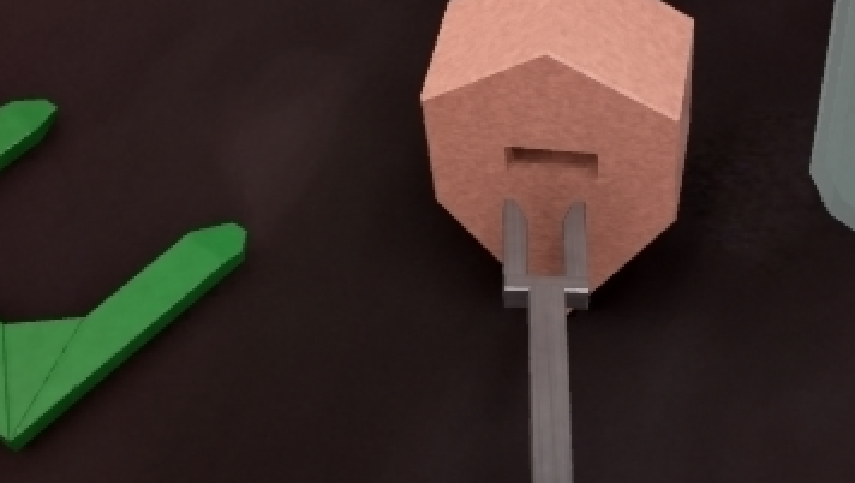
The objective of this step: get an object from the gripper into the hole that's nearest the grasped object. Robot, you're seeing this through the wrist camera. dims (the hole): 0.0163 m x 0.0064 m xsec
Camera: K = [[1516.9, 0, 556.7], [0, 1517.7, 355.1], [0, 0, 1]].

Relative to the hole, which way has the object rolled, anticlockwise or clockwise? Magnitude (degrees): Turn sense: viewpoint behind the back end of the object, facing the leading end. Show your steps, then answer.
Across its leading end, its midline runs from (503, 206) to (584, 209)
Matched to the hole, that would run from (503, 209) to (584, 206)
So it's rolled about 6° clockwise
Final answer: clockwise, 6°
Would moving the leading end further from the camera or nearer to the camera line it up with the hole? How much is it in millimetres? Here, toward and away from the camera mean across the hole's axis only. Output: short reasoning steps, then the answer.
Leading end at (543, 208), hole at (551, 162)
Gap along the axis ≈ 7.4 mm
Pushed straight in, it lands at (550, 176)
Its miss has a component of 13.9 px further from the camera
Scale that way ≈ 3.93 px/mm
Offset = 13.9 / 3.93 = 3.5 mm
Final answer: nearer, 3.5 mm
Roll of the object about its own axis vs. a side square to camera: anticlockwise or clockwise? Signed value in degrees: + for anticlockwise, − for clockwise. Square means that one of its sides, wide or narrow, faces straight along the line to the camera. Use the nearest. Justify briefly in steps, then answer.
Across its leading end, its midline runs from (503, 206) to (584, 209)
Square to the camera, that would run from (503, 209) to (584, 207)
So it's rolled about 5° clockwise
Final answer: -5
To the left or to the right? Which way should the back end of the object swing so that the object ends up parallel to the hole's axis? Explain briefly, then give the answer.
Leading end at (543, 208)
50 mm back along its center line: (550, 431)
If it were straight, that would be at (493, 449)
The difference has a component of 51.3 px to the right
At about 6.6 px/mm, that's 51.3 / 6.6 = 7.8 mm
Its back end leans asin(7.8 / 50) = 9° that way, so its leading end points to the left
Final answer: left
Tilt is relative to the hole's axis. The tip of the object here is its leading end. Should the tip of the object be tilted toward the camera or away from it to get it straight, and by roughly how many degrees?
Toward the camera, 8°
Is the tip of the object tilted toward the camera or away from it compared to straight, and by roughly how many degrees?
Away from the camera, 8°
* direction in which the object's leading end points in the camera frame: [-0.03, -0.73, 0.68]
